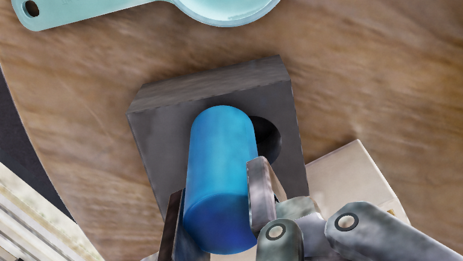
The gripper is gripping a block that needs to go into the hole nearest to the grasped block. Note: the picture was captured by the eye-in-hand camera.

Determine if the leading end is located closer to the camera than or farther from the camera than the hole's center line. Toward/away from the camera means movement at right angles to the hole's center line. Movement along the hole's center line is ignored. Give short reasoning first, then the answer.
Leading end at [222, 132], hole at [250, 144]
Gap along the axis ≈ 2.1 mm
Pushed straight in, it lands at [222, 130]
Its miss has a component of 15.4 px closer to the camera
Scale that way ≈ 1.91 px/mm
Offset = 15.4 / 1.91 = 8.1 mm
Final answer: closer
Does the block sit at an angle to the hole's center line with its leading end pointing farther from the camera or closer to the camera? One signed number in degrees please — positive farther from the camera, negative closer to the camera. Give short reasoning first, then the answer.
If it were straight, the block would be seen about 25° from end-on
It's seen about 32° from end-on
Its rear end leans 32 - 25 = 7° farther from the camera, so its leading end points closer to the camera
Final answer: -7
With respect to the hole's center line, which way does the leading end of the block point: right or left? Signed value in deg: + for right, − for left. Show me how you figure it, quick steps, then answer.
Leading end at [222, 132]
50 mm back along its center line: [225, 206]
If it were straight, that would be at [221, 193]
The difference has a component of 3.1 px right
At about 2.82 px/mm, that's 3.1 / 2.82 = 1.1 mm
Its rear end leans asin(1.1 / 50) = 1° that way, so its leading end points left
Final answer: -1
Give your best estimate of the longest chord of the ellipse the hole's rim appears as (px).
63 px
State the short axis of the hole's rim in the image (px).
56 px
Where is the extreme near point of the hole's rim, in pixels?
[249, 115]
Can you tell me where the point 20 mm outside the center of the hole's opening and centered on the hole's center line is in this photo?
[252, 165]
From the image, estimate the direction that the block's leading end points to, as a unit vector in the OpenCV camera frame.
[-0.04, -0.52, 0.85]
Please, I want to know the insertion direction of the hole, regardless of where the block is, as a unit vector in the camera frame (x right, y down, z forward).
[-0.01, -0.42, 0.91]
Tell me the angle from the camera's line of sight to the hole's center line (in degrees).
27°
